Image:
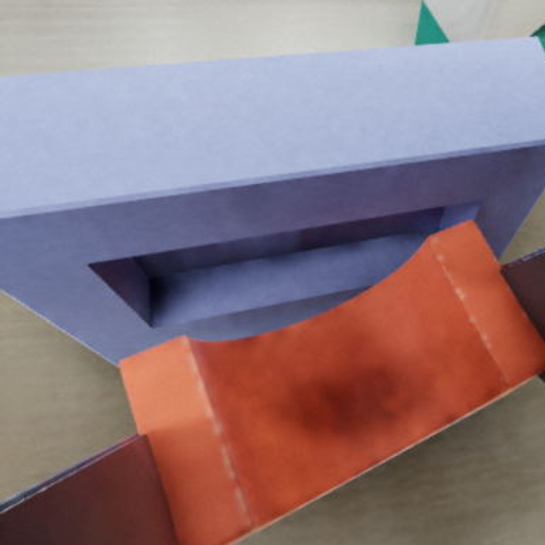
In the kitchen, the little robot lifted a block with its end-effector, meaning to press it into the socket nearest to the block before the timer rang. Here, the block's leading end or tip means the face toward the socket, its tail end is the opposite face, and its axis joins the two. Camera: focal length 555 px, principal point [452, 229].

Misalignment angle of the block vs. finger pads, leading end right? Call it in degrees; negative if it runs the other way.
1

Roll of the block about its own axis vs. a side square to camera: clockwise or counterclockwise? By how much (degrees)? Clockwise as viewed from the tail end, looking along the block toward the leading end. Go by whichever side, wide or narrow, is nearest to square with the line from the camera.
6 deg clockwise

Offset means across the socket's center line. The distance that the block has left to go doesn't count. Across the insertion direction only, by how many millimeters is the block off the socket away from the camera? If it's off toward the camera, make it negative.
-2.2 mm

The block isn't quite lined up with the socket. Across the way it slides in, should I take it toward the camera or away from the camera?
away
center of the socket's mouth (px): [308, 267]
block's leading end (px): [317, 306]
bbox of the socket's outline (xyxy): [86, 199, 483, 328]
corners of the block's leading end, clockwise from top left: [115, 357], [472, 216], [444, 274], [167, 393]
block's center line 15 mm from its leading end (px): [350, 381]
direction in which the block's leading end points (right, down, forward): [-0.46, -0.83, 0.31]
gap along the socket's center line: 8.9 mm
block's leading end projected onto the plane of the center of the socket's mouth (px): [309, 262]
